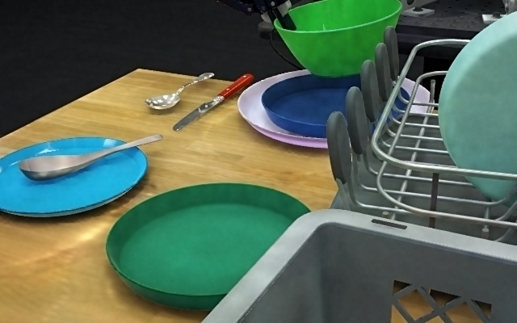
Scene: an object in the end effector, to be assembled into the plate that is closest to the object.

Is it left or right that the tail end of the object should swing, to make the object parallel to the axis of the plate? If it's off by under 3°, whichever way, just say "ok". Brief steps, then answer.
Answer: Leading end at [343, 66]
50 mm back along its center line: [338, 27]
If it were straight, that would be at [343, 27]
The difference has a component of 5.1 px left
At about 0.81 px/mm, that's 5.1 / 0.81 = 6.3 mm
Its tail end leans asin(6.3 / 50) = 7° that way, so its leading end points right
Answer: Right
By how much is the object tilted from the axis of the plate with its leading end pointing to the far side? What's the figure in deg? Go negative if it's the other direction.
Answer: 0
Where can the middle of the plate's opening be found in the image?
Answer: [335, 97]
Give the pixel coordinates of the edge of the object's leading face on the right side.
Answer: [377, 61]
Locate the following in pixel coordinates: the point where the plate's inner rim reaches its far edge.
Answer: [335, 73]
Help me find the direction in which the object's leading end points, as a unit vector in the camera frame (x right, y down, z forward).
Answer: [0.16, 0.90, 0.41]
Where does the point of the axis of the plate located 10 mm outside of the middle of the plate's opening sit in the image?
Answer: [335, 89]
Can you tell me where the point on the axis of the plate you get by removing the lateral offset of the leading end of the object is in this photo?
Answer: [335, 74]
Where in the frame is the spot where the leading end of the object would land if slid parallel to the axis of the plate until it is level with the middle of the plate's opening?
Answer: [343, 88]
